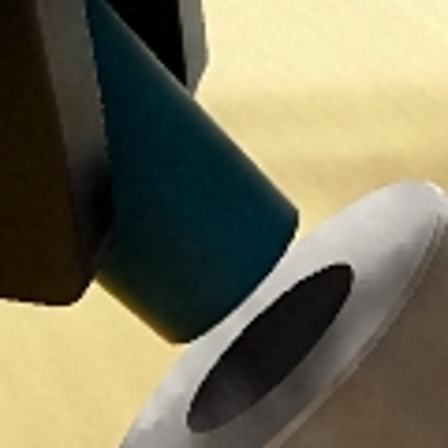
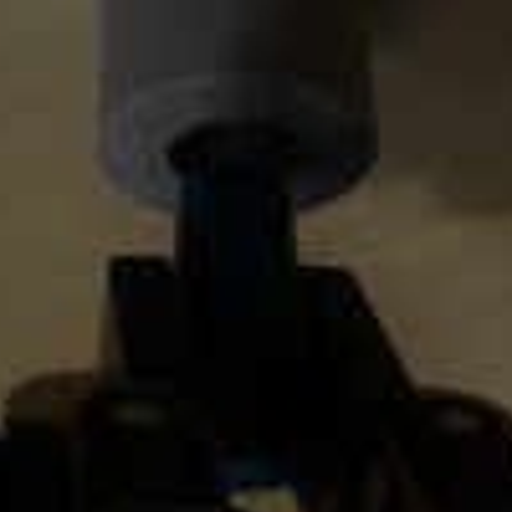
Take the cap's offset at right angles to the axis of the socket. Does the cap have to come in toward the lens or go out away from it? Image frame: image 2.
out
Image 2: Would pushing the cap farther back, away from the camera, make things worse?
No
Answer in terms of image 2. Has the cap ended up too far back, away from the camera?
No
